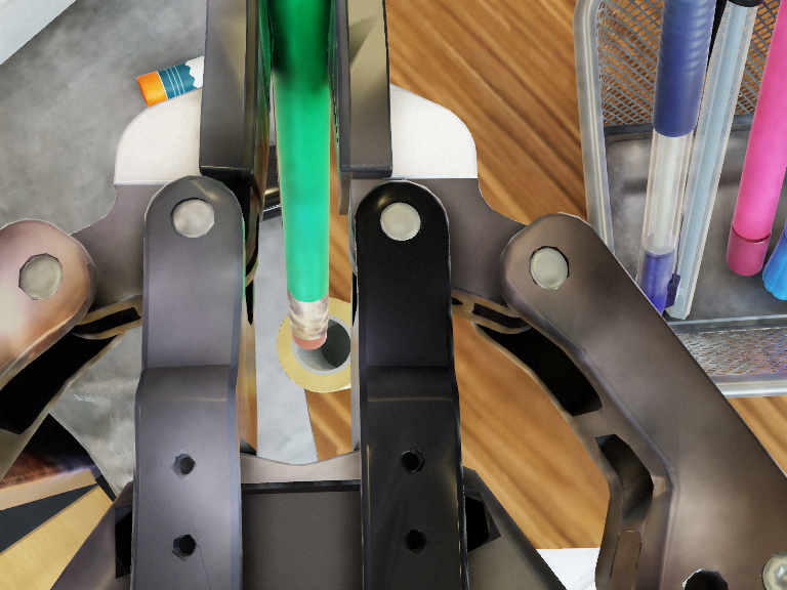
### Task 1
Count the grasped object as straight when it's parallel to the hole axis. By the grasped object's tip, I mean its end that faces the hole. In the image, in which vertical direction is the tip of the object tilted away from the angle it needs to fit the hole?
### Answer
Down

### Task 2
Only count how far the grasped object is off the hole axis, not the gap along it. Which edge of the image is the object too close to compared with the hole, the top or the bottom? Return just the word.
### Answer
top

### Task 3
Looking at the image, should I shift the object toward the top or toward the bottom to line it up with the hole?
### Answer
Shift it toward the bottom of the image.

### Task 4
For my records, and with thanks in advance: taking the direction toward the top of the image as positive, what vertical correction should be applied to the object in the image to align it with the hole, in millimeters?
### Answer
-2 mm

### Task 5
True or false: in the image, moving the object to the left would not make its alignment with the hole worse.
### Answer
True

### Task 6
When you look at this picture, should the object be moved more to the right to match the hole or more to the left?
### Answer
left

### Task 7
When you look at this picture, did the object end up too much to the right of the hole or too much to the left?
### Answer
right

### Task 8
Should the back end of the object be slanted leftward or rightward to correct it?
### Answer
It should be slanted leftward.

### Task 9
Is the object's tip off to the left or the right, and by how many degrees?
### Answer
The left, 9°

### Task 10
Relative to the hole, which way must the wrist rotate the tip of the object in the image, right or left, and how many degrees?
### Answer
Right, 9 degrees
